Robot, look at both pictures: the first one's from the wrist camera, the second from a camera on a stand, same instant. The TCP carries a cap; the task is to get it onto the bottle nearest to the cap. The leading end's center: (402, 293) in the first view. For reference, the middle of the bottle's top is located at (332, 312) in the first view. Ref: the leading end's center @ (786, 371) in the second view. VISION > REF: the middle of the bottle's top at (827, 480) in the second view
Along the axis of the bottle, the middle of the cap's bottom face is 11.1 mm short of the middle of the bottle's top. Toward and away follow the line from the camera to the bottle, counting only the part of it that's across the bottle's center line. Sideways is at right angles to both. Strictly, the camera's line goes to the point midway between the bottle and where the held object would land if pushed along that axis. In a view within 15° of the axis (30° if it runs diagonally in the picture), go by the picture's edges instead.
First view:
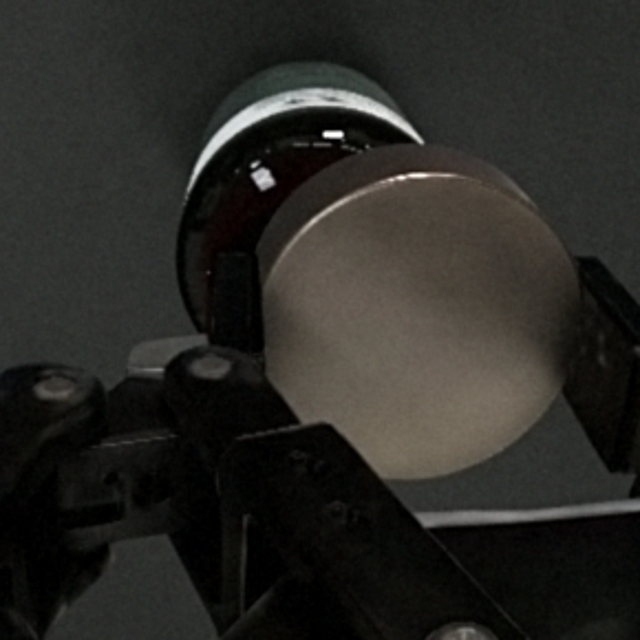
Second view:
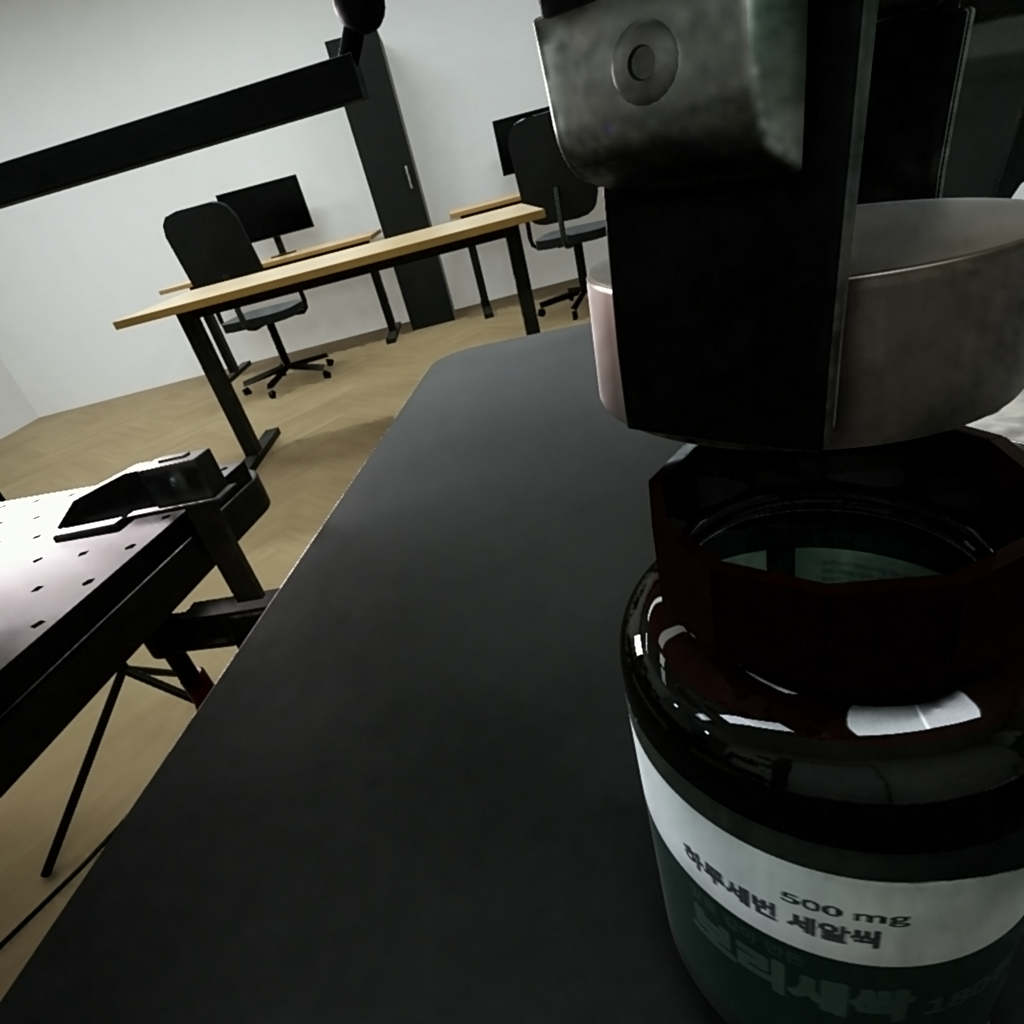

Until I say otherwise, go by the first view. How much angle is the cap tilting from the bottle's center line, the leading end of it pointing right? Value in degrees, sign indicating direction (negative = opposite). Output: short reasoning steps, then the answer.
Leading end at (402, 293)
10 mm back along its center line: (412, 318)
If it were straight, that would be at (411, 316)
The difference has a component of 1.3 px right
At about 6.07 px/mm, that's 1.3 / 6.07 = 0.2 mm
Its tail end leans asin(0.2 / 10) = 1° that way, so its leading end points left
Answer: -1
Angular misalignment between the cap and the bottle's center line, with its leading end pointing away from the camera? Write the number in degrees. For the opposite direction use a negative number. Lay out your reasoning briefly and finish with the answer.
If it were straight, the cap would be seen about 23° from end-on
It's seen about 26° from end-on
Its tail end leans 26 - 23 = 3° away from the camera, so its leading end points toward the camera
Answer: -3
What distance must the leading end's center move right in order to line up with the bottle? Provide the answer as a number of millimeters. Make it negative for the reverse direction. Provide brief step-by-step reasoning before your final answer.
Leading end at (402, 293), bottle at (332, 312)
Gap along the axis ≈ 11.1 mm
Pushed straight on, it lands at (394, 271)
Its miss has a component of 70.9 px right
Scale that way ≈ 5.39 px/mm
Offset = 70.9 / 5.39 = 13.2 mm
Answer: -13.2
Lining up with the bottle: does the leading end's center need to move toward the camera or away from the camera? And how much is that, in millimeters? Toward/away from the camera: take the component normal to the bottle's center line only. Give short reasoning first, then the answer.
The first view: leading end at (402, 293), bottle at (332, 312)
The second view: leading end at (786, 371), bottle at (827, 480)
Let g be the gap along the axis, d the offset away from the first view's camera, and s the offset to the right in the first view
s ≈ 13.1 mm
In the first view it looks -1.1 mm out along the axis: 0.39 g + 0.92 d - 0.08 s = -1.1
In the second view it looks 15.9 mm out along the axis: 0.87 g + 0.04 d + 0.49 s = 15.9
Solving: g = 11.1 mm, d = -4.8 mm
Answer: 4.8 mm away
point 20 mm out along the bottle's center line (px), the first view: (340, 358)
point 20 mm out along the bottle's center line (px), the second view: (832, 333)
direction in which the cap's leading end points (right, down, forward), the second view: [0.17, 0.86, 0.49]
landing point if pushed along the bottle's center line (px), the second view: (787, 439)
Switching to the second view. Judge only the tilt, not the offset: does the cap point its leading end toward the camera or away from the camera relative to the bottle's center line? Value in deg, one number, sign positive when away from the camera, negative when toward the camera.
-1
